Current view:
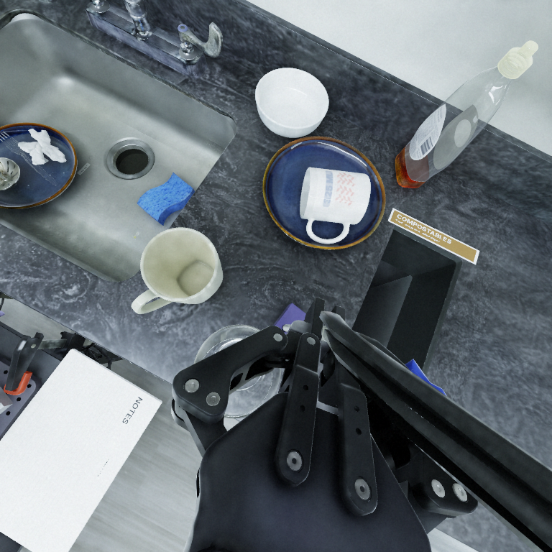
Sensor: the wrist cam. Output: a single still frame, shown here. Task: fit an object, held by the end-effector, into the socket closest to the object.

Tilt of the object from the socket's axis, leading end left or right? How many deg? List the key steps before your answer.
Leading end at (286, 327)
50 mm back along its center line: (291, 328)
If it were straight, that would be at (291, 327)
The difference has a component of 0.7 px left
At about 0.79 px/mm, that's 0.7 / 0.79 = 0.9 mm
Its tail end leans asin(0.9 / 50) = 1° that way, so its leading end points right
Answer: right, 1 degree

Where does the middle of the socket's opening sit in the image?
(285, 328)

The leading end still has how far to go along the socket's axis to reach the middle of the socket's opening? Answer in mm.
Hard to tell when looking along the axis: about 0 to 14 mm. A side view would help.

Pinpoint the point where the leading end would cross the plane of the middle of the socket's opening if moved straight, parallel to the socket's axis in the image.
(285, 327)
